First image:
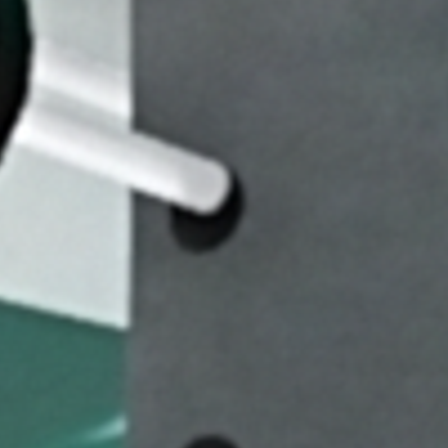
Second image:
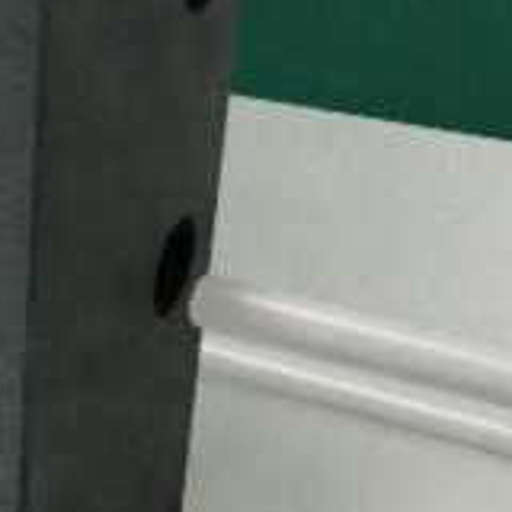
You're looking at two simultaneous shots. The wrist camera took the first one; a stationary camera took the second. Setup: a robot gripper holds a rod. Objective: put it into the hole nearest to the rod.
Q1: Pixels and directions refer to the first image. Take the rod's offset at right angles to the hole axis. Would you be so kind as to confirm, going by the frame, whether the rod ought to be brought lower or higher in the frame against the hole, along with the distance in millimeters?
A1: Lower, 2.1 mm
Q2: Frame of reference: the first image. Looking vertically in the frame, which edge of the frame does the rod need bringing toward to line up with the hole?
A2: The bottom edge
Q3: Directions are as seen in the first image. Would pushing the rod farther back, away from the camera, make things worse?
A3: No
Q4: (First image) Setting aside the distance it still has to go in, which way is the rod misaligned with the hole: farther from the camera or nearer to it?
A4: Nearer
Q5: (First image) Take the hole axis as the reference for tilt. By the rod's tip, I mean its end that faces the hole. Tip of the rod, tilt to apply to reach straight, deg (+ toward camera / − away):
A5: -5°
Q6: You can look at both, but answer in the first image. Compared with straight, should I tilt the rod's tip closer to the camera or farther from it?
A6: Farther from the camera.
